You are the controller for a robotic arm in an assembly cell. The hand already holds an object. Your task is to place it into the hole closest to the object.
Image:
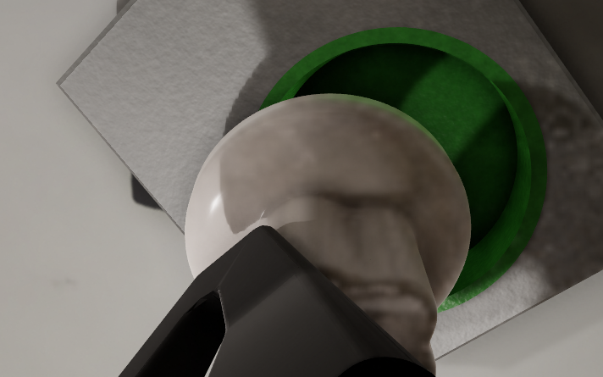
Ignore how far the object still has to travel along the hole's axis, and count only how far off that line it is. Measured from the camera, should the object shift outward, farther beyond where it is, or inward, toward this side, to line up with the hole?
Inward
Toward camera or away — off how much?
8.6 mm away from the camera.
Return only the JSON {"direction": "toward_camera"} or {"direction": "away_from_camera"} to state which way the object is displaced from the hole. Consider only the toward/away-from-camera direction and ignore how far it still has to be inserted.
{"direction": "away_from_camera"}
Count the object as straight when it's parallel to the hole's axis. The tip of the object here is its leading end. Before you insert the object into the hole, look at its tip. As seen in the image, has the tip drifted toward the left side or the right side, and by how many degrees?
The left side, 14 degrees
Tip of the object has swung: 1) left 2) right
1
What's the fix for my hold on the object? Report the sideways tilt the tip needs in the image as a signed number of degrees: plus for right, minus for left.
14°
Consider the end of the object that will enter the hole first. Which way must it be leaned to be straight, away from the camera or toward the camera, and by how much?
Away from the camera, 7°
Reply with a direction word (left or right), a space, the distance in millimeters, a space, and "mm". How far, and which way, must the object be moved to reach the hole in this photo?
right 8.2 mm
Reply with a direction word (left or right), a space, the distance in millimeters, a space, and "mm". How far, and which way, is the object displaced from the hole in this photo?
left 8.2 mm
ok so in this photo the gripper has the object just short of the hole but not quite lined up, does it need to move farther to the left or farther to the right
farther to the right
